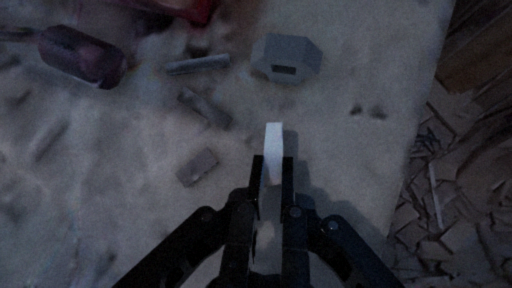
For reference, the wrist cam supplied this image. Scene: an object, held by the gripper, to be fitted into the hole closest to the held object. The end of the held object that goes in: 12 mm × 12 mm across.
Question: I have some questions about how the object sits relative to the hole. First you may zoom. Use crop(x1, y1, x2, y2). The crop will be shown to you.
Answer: crop(200, 40, 350, 190)
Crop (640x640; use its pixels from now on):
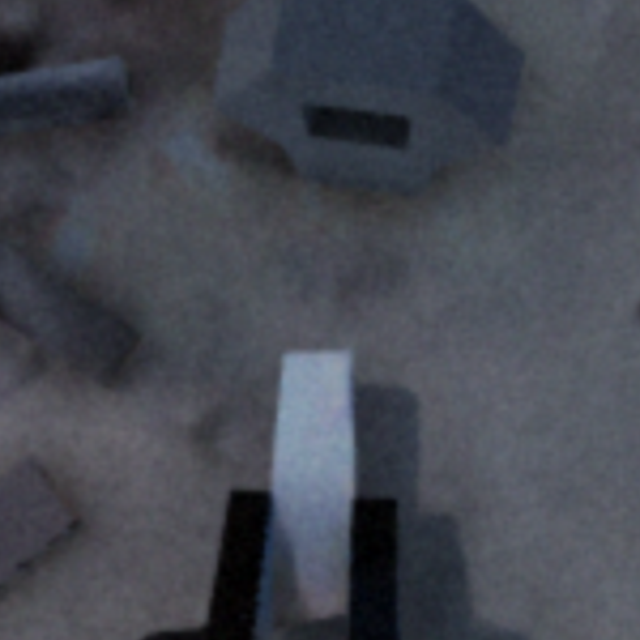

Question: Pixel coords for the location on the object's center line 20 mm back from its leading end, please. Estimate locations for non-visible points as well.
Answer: (314, 473)

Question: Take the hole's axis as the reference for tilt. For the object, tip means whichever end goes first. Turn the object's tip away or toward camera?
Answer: away

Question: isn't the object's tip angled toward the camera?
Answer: yes

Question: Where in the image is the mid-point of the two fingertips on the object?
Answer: (311, 537)

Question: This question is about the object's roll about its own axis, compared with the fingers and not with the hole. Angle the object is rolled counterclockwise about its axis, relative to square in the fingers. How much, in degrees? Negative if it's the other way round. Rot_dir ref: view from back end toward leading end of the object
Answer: -1

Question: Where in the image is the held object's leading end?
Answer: (319, 348)

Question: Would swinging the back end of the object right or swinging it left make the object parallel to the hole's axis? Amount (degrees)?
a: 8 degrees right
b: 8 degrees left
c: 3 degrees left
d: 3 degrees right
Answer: b

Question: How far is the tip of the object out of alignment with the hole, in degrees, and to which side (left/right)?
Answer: 8 degrees, left

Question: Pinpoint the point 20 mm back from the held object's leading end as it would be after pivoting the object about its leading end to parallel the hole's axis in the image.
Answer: (296, 472)

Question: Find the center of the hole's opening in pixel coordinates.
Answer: (356, 127)

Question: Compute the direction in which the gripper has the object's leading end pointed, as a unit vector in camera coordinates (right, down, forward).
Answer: [0.03, -0.99, -0.12]

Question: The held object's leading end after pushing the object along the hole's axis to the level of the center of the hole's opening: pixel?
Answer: (359, 124)

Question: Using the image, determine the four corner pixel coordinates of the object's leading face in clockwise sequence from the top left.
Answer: (283, 348), (287, 346), (352, 348), (353, 350)

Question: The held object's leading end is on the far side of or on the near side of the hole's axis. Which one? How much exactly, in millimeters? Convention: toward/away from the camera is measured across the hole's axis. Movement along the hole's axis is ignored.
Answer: Hard to tell from this view: somewhere between 7.0 mm to the near side and 4.0 mm to the far side. A closer look or another angle would help.
